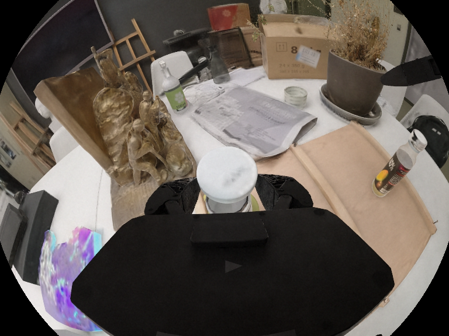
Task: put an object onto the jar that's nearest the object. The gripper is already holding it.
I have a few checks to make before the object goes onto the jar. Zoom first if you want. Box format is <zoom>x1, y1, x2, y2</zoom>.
<zoom>180, 130, 290, 240</zoom>
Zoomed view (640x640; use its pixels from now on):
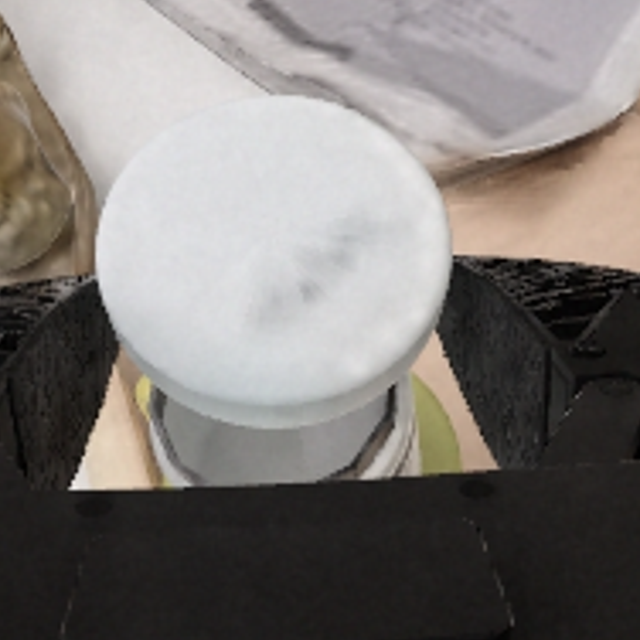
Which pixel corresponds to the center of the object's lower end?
(274,264)
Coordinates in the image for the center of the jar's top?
(269,382)
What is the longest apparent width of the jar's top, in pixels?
254 px
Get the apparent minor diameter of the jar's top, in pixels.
221 px
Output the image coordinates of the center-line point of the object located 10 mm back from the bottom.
(273,235)
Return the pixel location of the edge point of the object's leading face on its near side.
(330,420)
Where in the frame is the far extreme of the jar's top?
(235,283)
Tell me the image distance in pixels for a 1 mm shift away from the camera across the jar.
4.2
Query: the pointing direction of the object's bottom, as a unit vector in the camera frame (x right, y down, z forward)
[0.04, 0.51, 0.86]
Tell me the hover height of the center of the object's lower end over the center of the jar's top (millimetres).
39.3 mm
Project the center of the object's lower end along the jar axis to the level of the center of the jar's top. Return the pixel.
(307,367)
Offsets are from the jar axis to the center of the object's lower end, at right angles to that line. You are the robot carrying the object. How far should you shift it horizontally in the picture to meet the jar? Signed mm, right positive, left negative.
-8.4 mm
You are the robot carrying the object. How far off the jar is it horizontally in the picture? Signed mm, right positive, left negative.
+8.4 mm
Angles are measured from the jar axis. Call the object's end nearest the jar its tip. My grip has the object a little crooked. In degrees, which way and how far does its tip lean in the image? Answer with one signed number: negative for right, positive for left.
7°
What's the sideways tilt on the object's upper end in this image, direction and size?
Right, 7°
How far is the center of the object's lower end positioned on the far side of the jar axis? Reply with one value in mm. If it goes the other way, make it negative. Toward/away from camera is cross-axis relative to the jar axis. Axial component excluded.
0.4
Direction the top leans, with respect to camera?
Toward the camera.
